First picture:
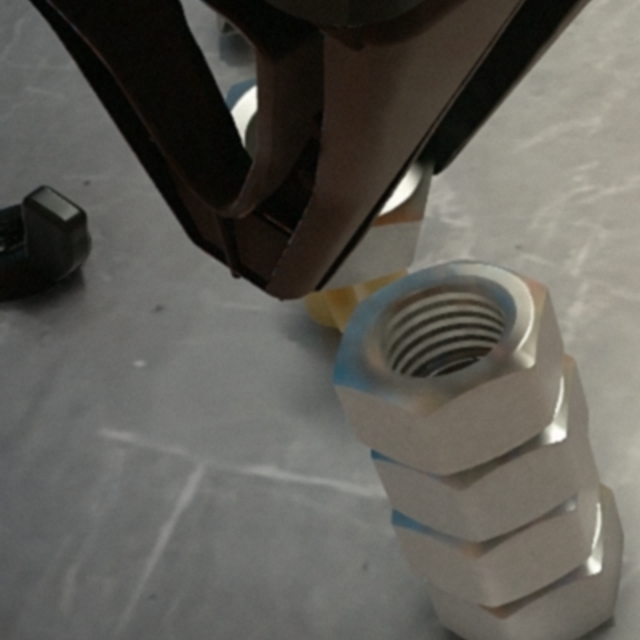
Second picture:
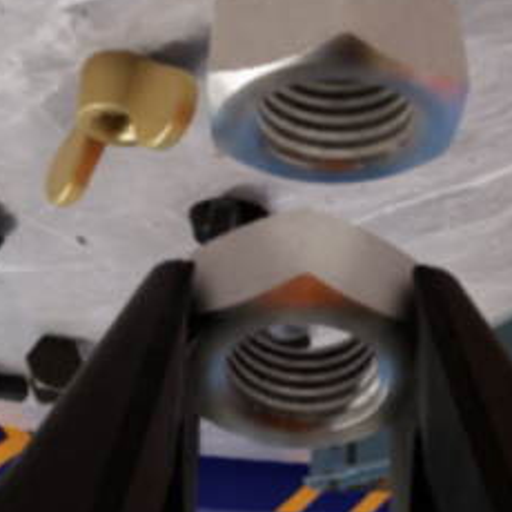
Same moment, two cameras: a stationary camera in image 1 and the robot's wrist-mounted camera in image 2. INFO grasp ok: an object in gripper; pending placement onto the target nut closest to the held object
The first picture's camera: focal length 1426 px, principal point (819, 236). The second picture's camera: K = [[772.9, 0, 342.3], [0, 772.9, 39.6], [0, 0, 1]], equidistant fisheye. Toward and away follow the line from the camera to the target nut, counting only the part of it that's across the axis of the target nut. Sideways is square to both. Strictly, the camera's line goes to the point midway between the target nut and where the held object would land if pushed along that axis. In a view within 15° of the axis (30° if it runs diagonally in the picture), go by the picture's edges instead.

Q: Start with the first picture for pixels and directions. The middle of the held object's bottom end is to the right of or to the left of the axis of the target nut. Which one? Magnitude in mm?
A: left, 8.5 mm

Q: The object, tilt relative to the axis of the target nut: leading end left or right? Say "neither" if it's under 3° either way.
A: left

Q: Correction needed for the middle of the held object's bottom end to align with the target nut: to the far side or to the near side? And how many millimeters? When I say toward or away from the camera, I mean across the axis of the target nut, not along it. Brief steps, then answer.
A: The first picture: leading end at (318, 207), target nut at (441, 324)
The second picture: leading end at (301, 297), target nut at (333, 131)
Let g be the gap along the axis, d the offset away from the first picture's camera, and s the offset to the right in the first picture
s ≈ -8.5 mm
In the first picture it looks 17.3 mm out along the axis: 0.77 g + 0.64 d + 0.02 s = 17.3
In the second picture it looks -3.3 mm across the axis (right is positive): -0.65 d - 0.76 s = -3.3
Solving: g = 10.2 mm, d = 15.0 mm
Final answer: near side, 15.0 mm

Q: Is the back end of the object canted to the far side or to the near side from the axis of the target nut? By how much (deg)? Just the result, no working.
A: near side, 22°

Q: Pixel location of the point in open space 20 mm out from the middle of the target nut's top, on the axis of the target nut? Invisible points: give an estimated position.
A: (396, 187)

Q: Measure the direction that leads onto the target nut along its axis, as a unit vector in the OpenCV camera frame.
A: [0.07, 0.77, 0.64]

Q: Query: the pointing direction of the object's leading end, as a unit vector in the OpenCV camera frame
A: [-0.34, 0.57, 0.74]

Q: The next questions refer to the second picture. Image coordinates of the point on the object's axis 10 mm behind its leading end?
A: (300, 369)

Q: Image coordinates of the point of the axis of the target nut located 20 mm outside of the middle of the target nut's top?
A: (333, 342)

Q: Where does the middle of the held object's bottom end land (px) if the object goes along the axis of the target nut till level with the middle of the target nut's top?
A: (303, 208)

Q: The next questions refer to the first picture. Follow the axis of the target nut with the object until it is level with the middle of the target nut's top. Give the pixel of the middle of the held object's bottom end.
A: (344, 275)
